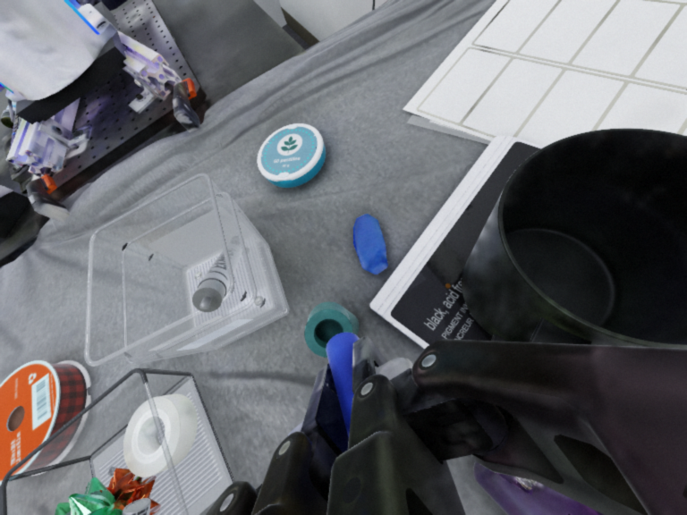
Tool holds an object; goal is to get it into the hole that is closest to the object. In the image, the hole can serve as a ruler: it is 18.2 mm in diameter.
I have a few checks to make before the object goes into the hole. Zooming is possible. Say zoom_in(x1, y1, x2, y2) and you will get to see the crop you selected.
zoom_in(270, 280, 400, 410)
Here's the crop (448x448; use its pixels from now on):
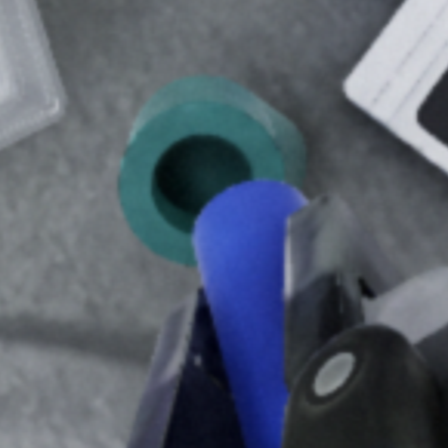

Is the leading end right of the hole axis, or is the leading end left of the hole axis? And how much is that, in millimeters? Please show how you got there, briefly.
Leading end at [252, 228], hole at [202, 184]
Gap along the axis ≈ 34.3 mm
Pushed straight in, it lands at [242, 160]
Its miss has a component of 41.5 px right
Scale that way ≈ 5.64 px/mm
Offset = 41.5 / 5.64 = 7.4 mm
Answer: right, 7.4 mm

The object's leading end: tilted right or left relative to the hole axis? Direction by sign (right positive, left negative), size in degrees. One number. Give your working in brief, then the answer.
Leading end at [252, 228]
10 mm back along its center line: [270, 280]
If it were straight, that would be at [257, 255]
The difference has a component of 11.4 px right
At about 7.75 px/mm, that's 11.4 / 7.75 = 1.5 mm
Its tail end leans asin(1.5 / 10) = 9° that way, so its leading end points left
Answer: -9

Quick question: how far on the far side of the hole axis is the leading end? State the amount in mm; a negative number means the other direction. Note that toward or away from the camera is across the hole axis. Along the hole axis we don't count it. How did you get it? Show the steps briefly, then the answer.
Leading end at [252, 228], hole at [202, 184]
Gap along the axis ≈ 34.3 mm
Pushed straight in, it lands at [242, 160]
Its miss has a component of 20.8 px toward the camera
Scale that way ≈ 5.57 px/mm
Offset = 20.8 / 5.57 = 3.7 mm
Answer: -3.7

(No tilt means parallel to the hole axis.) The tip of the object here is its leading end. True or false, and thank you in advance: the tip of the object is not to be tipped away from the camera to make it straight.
False
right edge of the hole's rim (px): [253, 180]
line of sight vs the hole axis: 17°
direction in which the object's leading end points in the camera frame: [-0.22, -0.38, 0.90]
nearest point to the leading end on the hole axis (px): [202, 259]
